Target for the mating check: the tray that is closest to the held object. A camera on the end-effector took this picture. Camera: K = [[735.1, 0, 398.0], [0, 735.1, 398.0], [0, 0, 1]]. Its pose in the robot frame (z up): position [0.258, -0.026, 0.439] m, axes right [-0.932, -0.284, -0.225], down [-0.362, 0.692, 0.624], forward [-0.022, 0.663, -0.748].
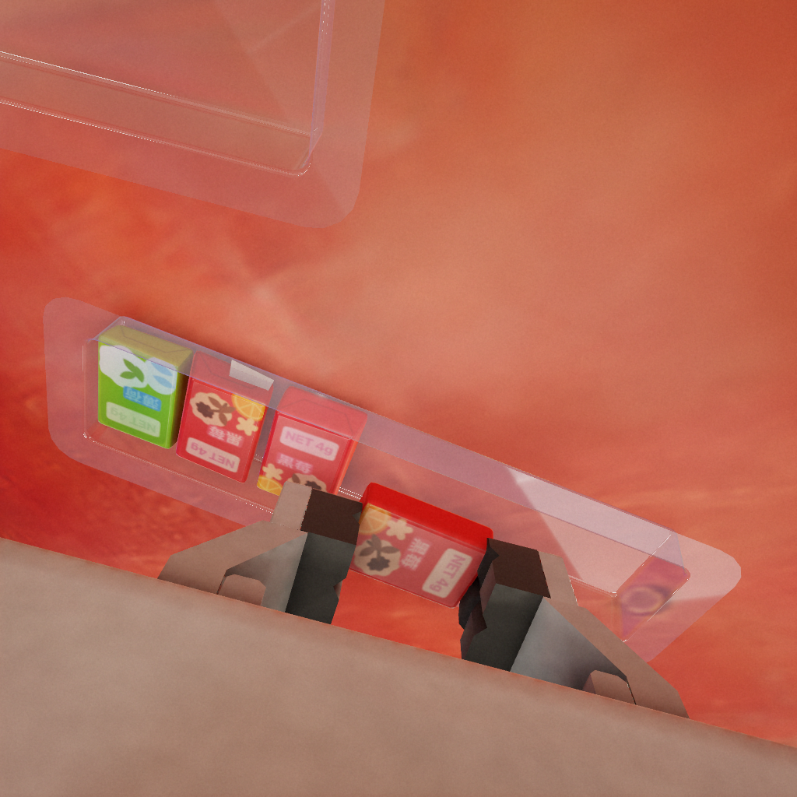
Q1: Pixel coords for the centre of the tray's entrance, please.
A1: (371, 501)
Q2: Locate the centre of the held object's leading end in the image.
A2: (415, 533)
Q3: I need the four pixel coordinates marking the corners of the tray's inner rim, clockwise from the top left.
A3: (84, 336), (693, 572), (618, 644), (83, 439)
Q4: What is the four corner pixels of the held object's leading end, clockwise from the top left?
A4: (370, 477), (495, 527), (456, 584), (337, 539)
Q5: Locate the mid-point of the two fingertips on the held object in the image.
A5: (412, 545)
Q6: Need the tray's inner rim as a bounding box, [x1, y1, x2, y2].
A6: [83, 336, 693, 644]
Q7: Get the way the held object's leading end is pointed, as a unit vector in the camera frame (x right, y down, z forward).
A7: [0.08, -0.51, 0.86]
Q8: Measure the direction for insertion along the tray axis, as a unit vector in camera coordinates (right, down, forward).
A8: [0.23, -0.62, 0.75]
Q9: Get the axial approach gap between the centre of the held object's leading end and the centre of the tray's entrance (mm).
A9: 5.8 mm
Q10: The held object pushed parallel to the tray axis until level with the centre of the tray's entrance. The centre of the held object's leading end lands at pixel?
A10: (421, 511)
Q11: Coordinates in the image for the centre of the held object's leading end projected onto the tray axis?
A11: (363, 523)
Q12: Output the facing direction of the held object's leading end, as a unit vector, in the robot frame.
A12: [0.09, 0.19, -0.98]
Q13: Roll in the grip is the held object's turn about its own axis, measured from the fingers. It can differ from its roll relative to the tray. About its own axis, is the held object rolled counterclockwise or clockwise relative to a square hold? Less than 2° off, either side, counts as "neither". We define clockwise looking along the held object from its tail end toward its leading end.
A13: clockwise
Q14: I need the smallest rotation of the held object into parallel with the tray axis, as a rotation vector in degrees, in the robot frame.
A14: [-11, 5, 0]
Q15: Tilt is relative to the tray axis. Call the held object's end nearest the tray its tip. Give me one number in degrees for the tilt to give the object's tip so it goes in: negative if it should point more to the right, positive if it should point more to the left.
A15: -6°
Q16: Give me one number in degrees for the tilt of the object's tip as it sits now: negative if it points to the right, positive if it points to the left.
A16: +6°
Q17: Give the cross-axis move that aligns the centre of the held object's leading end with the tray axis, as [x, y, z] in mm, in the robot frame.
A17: [9.7, 2.8, 0.0]
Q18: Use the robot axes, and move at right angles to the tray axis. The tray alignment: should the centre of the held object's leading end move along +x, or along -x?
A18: +x
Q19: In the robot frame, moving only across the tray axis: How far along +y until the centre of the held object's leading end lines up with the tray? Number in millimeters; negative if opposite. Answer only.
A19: 2.8
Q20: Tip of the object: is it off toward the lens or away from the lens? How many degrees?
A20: Away from the lens, 11°
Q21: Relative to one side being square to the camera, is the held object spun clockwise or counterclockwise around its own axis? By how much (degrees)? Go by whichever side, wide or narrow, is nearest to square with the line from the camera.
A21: clockwise, 20°
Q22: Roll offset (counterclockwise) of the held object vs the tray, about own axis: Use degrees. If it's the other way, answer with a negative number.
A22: -5
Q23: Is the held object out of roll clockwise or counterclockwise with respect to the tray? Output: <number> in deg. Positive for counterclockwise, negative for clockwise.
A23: -5
